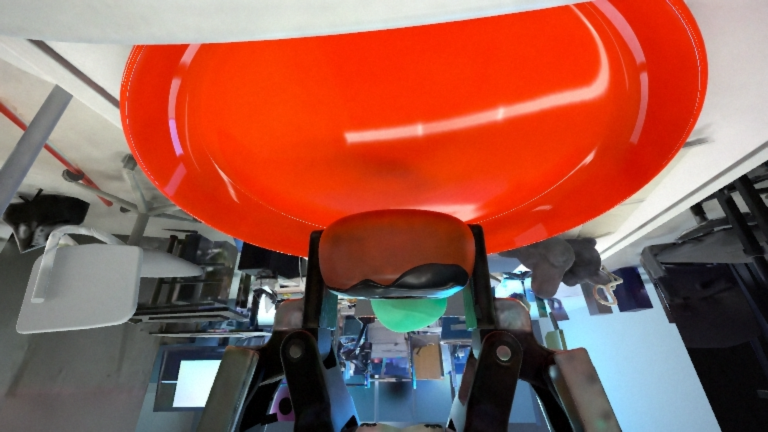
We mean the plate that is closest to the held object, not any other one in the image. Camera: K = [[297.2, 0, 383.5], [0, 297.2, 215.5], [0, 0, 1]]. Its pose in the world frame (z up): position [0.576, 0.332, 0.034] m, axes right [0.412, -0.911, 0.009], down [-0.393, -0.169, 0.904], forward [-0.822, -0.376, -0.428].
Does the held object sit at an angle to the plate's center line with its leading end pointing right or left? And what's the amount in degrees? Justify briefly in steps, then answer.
Leading end at [395, 227]
20 mm back along its center line: [396, 276]
If it were straight, that would be at [396, 275]
The difference has a component of 0.4 px left
At about 2.59 px/mm, that's 0.4 / 2.59 = 0.2 mm
Its back end leans asin(0.2 / 20) = 1° that way, so its leading end points right
Final answer: 1 degree right
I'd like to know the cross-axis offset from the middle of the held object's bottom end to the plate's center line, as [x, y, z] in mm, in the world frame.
[2.5, -1.3, 0.0]
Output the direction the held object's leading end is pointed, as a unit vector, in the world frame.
[0.14, 0.06, -0.99]
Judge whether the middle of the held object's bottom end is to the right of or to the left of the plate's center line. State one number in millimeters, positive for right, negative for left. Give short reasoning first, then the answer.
Leading end at [395, 227], plate at [400, 203]
Gap along the axis ≈ 10.0 mm
Pushed straight in, it lands at [394, 205]
Its miss has a component of 5.6 px left
Scale that way ≈ 2.37 px/mm
Offset = 5.6 / 2.37 = 2.4 mm
Final answer: -2.4
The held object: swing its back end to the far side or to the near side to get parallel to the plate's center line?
Near side
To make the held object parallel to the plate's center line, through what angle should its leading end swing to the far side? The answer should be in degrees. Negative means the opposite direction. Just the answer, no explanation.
9
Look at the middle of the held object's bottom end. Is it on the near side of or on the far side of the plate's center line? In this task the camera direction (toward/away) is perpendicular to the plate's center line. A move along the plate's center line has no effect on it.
Far side
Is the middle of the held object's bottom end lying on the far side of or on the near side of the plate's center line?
Far side
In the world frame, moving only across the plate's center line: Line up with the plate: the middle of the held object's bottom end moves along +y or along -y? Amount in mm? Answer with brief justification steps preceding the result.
Move right ≈ 2.3 mm, along [0.46, -0.89, 0.00]
Move to the far side ≈ -1.6 mm, along [-0.89, -0.46, 0.00]
y: 2.3 × -0.89 + -1.6 × -0.46 = -1.3 mm
Final answer: 1.3 mm -y
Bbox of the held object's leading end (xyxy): [327, 205, 464, 240]
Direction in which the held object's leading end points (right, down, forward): [-0.01, -0.96, 0.28]
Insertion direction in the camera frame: [-0.01, -0.90, 0.43]
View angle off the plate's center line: 62 degrees
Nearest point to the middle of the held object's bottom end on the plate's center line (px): [401, 225]
